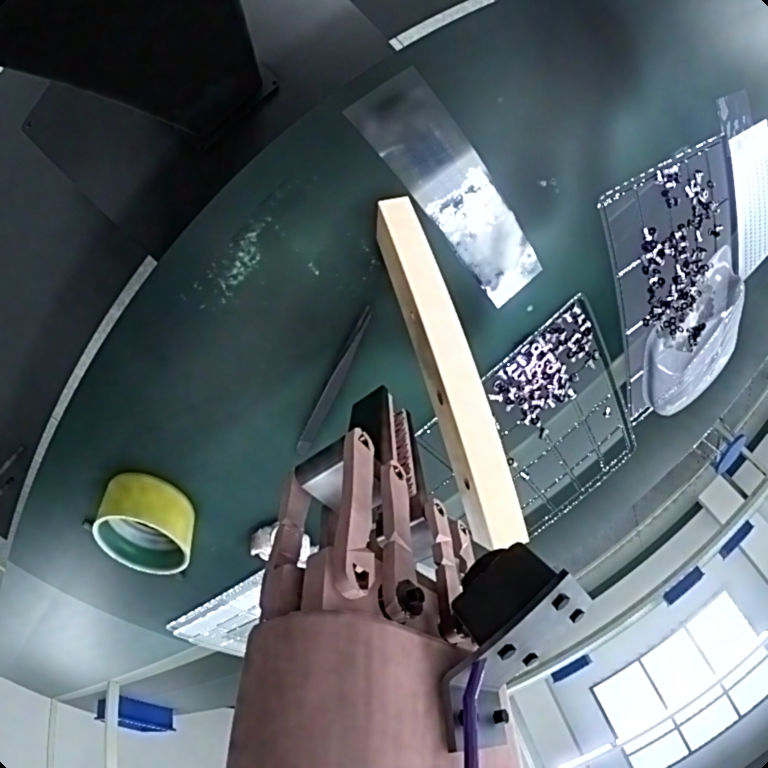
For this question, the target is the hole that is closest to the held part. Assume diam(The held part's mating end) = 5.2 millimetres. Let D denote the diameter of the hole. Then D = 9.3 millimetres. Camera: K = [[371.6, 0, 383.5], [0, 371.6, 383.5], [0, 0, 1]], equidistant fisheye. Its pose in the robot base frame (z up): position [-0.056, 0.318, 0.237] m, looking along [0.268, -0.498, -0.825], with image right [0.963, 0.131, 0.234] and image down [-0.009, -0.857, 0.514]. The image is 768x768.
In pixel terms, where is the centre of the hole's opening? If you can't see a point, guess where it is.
[439, 396]
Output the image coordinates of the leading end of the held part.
[393, 411]
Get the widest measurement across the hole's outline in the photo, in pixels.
19
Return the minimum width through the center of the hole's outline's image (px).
4
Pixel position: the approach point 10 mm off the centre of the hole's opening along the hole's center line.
[420, 402]
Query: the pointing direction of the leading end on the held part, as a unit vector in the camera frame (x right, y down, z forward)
[0.94, -0.33, 0.03]
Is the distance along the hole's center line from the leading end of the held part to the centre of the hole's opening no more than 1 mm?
no
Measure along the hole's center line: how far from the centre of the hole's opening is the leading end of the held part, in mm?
24 mm
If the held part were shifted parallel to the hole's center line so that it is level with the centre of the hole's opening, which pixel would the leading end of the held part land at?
[436, 398]
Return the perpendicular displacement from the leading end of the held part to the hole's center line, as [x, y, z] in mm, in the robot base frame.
[-1.4, 4.3, 5.1]
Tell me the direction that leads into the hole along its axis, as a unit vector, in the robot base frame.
[0.95, 0.30, 0.00]
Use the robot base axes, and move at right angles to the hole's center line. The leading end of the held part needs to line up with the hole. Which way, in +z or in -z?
+z
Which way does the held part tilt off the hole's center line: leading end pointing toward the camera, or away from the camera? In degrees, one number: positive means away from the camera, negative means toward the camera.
-4.6
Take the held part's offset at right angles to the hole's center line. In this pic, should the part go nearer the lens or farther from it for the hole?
Nearer
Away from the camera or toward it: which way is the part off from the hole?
away
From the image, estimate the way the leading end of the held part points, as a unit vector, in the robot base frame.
[0.92, 0.39, 0.02]
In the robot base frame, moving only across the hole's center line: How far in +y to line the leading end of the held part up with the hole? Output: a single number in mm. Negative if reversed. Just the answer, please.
4
